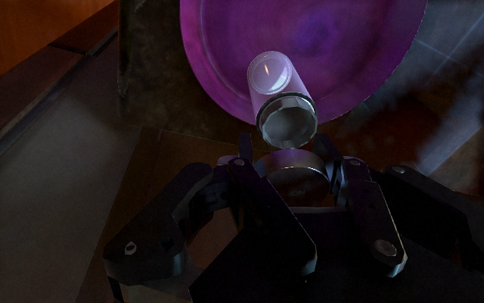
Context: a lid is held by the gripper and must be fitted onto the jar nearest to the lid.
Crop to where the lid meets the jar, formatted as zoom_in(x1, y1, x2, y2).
zoom_in(220, 80, 390, 250)
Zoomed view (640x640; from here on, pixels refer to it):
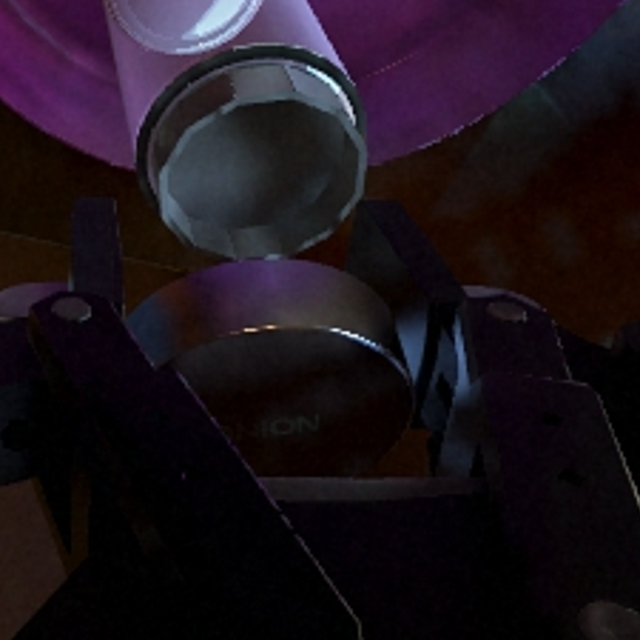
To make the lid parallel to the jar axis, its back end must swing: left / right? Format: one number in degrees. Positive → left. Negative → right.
-4
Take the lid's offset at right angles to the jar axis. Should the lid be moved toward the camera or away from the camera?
toward the camera
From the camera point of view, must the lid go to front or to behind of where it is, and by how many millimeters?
To front, 2.9 mm
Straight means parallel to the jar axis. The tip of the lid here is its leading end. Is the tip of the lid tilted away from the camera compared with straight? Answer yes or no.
no
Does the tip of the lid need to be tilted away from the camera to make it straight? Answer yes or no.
yes
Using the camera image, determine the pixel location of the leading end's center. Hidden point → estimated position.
[250, 358]
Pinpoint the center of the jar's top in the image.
[263, 184]
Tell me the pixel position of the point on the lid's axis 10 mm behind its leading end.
[260, 412]
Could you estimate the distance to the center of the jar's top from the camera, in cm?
17.4 cm
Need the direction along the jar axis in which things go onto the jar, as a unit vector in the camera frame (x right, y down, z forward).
[-0.07, -0.65, 0.76]
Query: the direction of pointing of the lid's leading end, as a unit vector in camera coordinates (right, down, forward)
[-0.02, -0.71, 0.70]
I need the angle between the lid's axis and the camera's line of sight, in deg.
52
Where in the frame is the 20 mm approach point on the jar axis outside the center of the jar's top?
[289, 256]
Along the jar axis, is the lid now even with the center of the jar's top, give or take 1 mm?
no
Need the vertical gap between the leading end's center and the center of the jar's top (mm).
36.0
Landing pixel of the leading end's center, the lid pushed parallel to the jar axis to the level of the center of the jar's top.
[210, 214]
